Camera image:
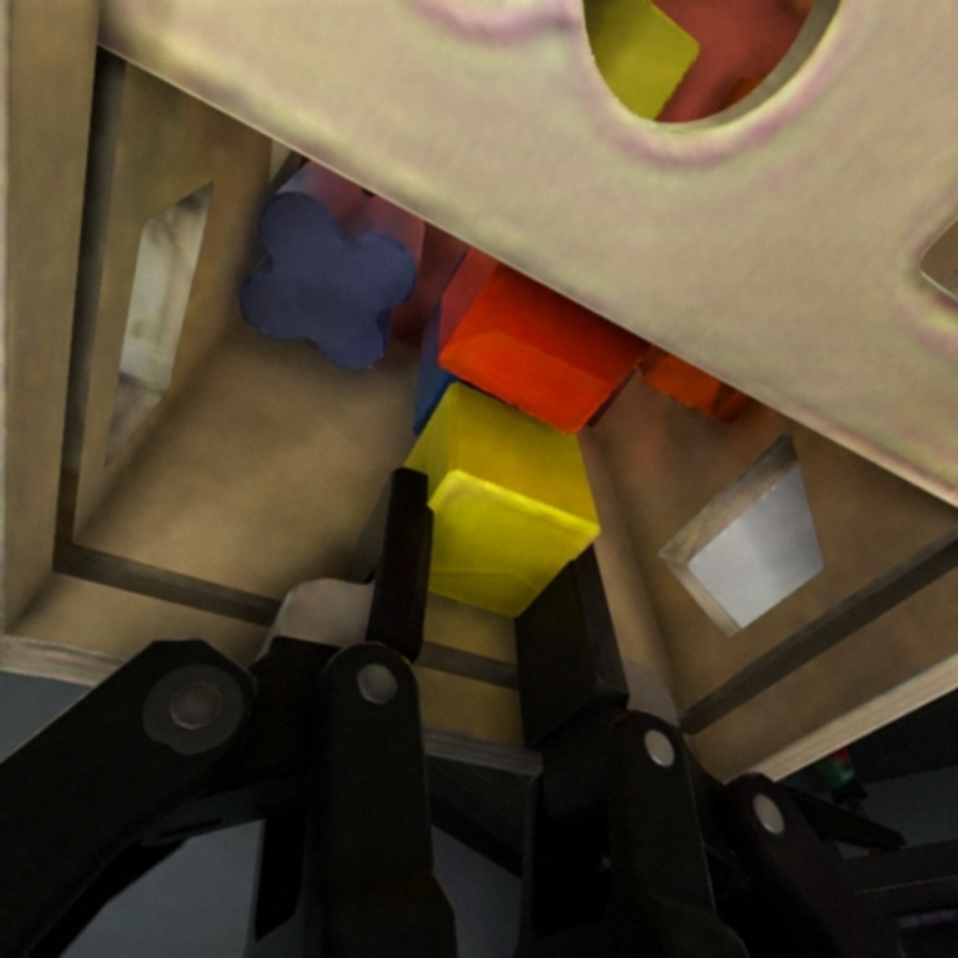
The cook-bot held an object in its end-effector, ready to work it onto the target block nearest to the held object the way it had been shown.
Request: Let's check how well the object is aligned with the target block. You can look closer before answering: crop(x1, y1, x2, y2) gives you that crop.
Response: crop(360, 260, 710, 610)
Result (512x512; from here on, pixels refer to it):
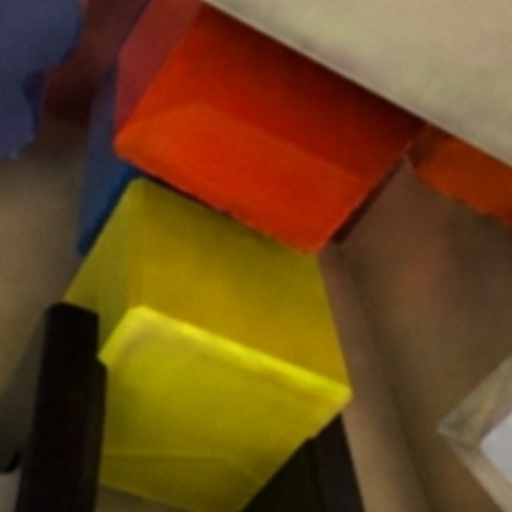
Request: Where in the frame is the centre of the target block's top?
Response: (194, 224)
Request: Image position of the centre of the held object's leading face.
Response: (181, 290)
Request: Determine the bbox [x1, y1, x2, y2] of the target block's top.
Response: [71, 107, 323, 319]
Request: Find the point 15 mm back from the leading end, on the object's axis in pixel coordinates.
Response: (184, 360)
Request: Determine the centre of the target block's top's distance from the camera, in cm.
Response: 13.3 cm
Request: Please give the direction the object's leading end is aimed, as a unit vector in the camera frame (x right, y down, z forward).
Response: [-0.02, -0.66, 0.75]
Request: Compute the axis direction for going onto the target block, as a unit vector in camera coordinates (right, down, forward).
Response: [-0.03, -0.63, 0.77]
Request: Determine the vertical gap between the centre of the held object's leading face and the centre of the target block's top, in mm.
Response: 14.1
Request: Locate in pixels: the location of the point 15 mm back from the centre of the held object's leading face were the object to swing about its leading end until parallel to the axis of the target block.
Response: (185, 357)
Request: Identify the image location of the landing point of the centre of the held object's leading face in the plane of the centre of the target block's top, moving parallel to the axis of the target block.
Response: (177, 237)
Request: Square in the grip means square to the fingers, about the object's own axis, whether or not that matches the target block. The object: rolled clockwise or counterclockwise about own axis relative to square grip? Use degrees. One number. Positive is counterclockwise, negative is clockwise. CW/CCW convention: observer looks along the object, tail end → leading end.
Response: 0
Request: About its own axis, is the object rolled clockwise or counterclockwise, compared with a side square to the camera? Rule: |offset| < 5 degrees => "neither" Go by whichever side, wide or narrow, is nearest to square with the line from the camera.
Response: clockwise
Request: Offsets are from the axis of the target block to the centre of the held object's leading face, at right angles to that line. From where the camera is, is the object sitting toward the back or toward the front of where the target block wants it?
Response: back
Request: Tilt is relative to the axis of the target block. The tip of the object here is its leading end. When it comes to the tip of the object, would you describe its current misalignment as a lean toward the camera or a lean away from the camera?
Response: Toward
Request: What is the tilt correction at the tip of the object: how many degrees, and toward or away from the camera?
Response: 2° away from the camera
